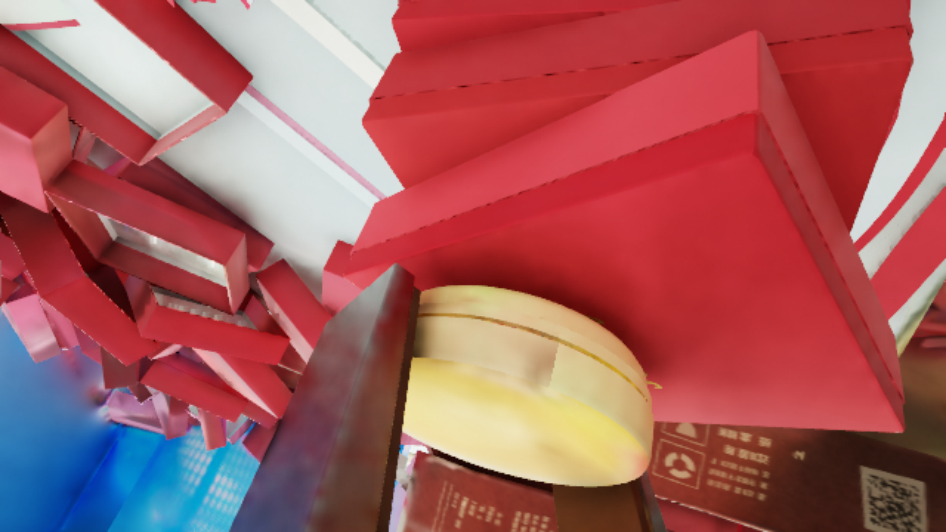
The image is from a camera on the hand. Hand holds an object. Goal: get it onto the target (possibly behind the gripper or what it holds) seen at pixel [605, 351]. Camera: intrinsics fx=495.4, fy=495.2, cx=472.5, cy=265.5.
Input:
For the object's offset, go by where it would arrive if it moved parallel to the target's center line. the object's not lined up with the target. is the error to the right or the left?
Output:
to the left
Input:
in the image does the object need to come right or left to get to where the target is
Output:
right
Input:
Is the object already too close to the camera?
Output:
Yes
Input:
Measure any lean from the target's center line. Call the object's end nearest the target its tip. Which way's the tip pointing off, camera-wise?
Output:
Away from the camera.
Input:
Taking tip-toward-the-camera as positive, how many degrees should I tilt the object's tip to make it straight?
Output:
5 degrees
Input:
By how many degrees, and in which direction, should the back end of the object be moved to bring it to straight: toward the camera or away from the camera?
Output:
5°, away from the camera
